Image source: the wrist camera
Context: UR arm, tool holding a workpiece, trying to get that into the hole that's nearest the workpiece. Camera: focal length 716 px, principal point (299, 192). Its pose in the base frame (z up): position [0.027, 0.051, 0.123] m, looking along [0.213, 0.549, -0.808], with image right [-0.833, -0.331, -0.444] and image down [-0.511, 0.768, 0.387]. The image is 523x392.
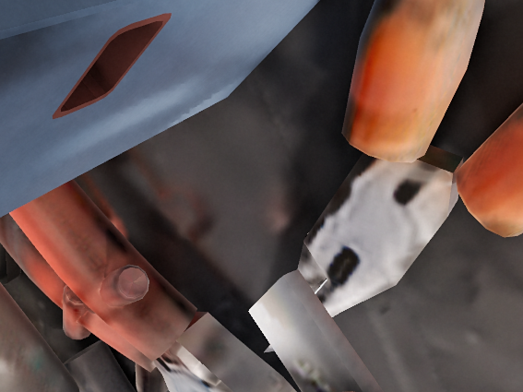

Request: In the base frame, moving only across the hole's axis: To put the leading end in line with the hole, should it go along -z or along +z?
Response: +z

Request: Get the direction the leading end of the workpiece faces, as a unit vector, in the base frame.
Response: [0.93, -0.25, -0.28]

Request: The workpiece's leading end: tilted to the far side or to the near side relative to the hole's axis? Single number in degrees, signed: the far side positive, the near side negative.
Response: 17

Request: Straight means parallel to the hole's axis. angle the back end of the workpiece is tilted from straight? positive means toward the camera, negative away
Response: +17°

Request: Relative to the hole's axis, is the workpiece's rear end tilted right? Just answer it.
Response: no

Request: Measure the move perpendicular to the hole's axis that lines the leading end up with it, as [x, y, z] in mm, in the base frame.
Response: [-2.8, -6.6, 4.3]

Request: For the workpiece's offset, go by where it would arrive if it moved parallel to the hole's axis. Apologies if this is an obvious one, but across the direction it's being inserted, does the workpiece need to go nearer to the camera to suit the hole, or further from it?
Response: nearer

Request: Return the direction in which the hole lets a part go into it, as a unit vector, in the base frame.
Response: [0.92, -0.38, 0.00]
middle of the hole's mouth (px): (111, 66)
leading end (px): (273, 290)
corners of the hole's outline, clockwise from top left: (115, 34), (167, 17), (108, 93), (55, 115)
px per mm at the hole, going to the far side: 2.5
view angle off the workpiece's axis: 78°
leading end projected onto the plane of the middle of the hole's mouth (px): (107, 93)
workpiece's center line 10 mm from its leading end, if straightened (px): (322, 349)
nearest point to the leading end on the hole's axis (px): (292, 282)
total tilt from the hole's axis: 18°
